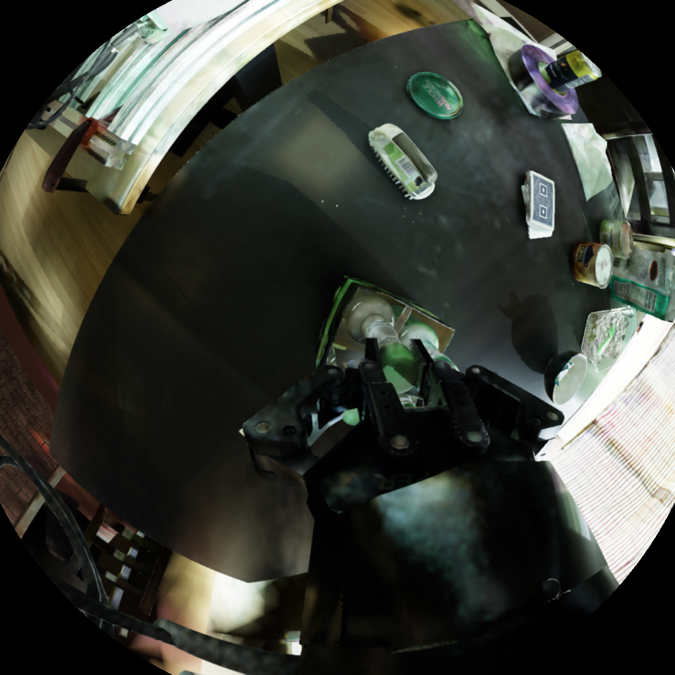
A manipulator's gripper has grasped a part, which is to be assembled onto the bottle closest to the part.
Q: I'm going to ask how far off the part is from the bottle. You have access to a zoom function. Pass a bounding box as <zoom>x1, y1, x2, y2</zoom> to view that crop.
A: <zoom>330, 310, 430, 410</zoom>
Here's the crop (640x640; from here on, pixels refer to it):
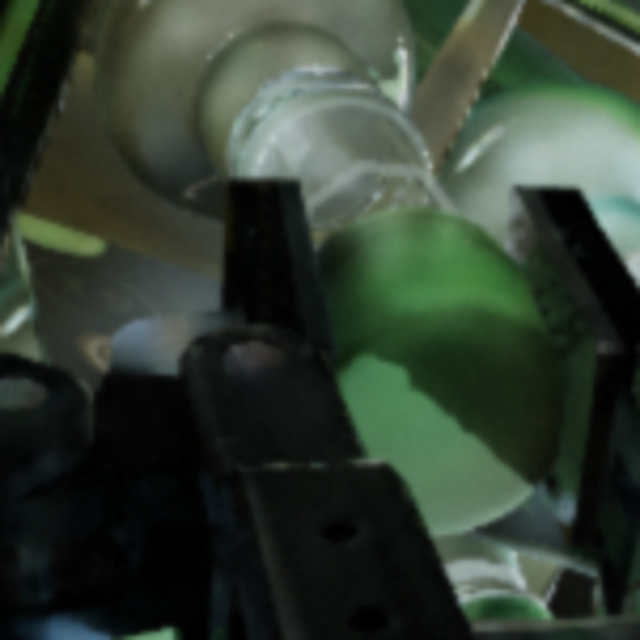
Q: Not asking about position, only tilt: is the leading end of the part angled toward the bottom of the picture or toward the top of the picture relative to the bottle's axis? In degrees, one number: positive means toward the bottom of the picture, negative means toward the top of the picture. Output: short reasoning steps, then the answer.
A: Leading end at (405, 317)
20 mm back along its center line: (435, 414)
If it were straight, that would be at (464, 408)
The difference has a component of 4.6 px toward the bottom of the picture
At about 9.55 px/mm, that's 4.6 / 9.55 = 0.5 mm
Its rear end leans asin(0.5 / 20) = 1° that way, so its leading end points toward the top of the picture
Answer: -1
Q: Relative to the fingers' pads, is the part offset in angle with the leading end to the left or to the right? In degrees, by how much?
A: 0 deg
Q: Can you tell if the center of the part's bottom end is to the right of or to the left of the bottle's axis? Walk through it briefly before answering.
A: Leading end at (405, 317), bottle at (376, 243)
Gap along the axis ≈ 18.1 mm
Pushed straight on, it lands at (360, 249)
Its miss has a component of 15.6 px to the left
Scale that way ≈ 8.54 px/mm
Offset = 15.6 / 8.54 = 1.8 mm
Answer: left
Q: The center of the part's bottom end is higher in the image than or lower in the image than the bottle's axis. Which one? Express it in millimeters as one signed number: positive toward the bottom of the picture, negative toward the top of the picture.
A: 0.6
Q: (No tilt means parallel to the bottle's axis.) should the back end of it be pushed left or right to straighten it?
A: right
